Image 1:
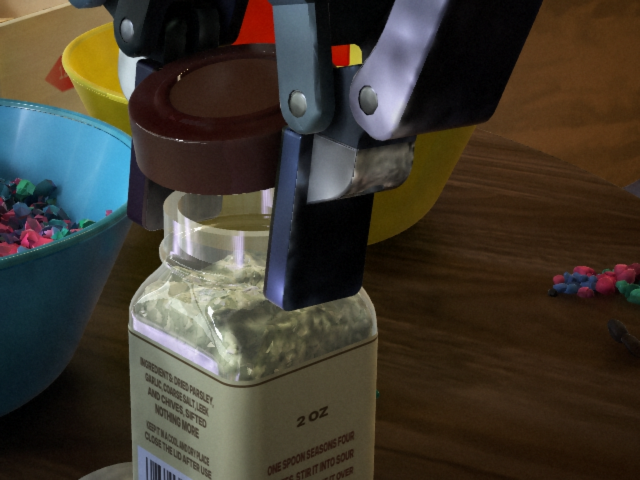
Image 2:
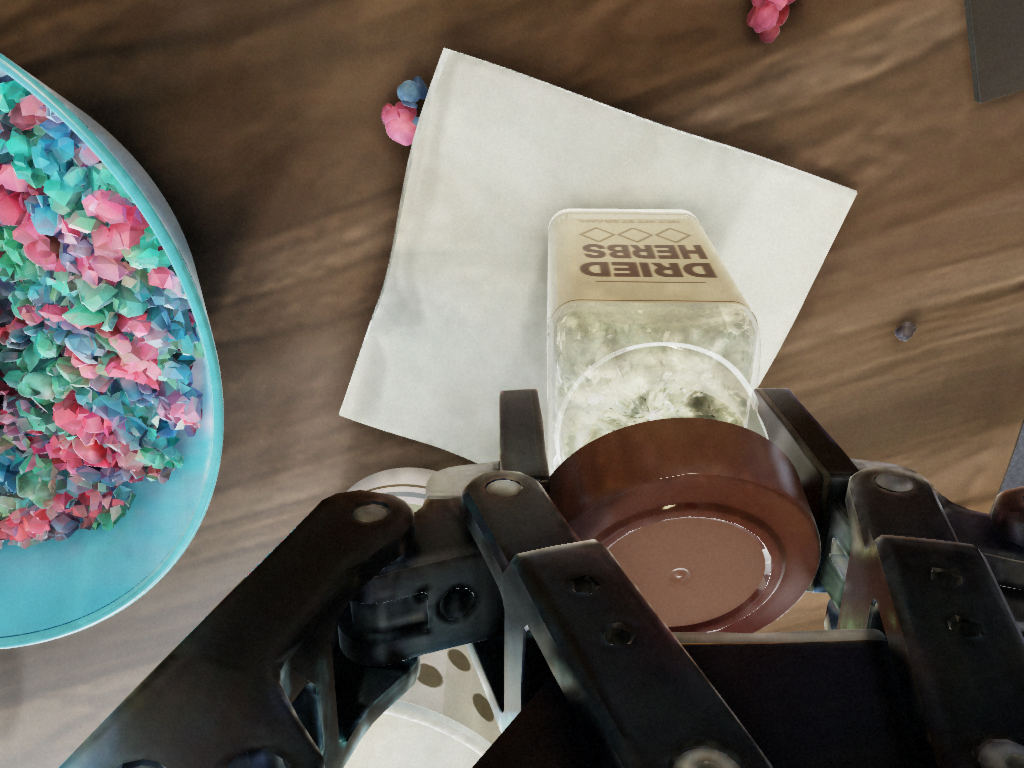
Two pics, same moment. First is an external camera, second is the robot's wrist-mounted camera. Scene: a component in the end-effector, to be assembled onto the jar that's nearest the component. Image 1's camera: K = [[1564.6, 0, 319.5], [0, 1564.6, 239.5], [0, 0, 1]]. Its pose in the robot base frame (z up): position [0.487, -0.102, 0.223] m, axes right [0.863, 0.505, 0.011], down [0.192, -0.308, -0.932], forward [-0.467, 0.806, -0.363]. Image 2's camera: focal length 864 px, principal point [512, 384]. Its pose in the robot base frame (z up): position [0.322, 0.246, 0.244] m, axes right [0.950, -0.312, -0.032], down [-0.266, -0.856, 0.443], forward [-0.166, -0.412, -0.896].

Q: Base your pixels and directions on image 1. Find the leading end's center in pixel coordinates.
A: [242, 141]
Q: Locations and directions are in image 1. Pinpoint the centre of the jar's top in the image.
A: [252, 204]
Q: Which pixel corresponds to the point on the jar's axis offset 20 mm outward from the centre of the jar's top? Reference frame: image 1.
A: [252, 113]
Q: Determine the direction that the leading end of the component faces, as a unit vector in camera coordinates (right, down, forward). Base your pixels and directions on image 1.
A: [0.12, 0.84, 0.52]
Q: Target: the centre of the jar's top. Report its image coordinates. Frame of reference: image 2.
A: [665, 465]
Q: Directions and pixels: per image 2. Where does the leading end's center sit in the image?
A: [666, 516]
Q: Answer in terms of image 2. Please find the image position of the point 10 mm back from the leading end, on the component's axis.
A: [676, 563]
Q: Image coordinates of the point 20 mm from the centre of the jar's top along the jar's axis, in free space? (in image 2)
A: [681, 530]
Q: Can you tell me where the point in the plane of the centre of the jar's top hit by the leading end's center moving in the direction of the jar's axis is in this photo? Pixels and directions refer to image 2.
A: [656, 472]
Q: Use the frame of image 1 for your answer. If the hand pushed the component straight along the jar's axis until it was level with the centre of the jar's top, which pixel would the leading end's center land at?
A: [242, 204]
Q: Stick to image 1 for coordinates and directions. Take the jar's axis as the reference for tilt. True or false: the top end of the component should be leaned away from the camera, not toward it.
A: True
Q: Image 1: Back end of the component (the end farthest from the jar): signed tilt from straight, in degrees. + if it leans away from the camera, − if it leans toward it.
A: -10°
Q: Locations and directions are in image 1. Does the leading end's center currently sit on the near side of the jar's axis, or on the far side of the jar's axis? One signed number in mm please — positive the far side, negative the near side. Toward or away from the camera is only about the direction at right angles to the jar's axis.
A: 0.1
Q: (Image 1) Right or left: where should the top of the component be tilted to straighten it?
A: right
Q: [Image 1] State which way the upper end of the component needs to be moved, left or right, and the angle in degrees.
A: Right, 8 degrees
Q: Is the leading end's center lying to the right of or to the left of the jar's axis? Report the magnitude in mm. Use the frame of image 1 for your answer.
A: 2.1 mm left
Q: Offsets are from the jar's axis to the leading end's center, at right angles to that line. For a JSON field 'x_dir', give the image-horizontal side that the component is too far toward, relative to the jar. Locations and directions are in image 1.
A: left
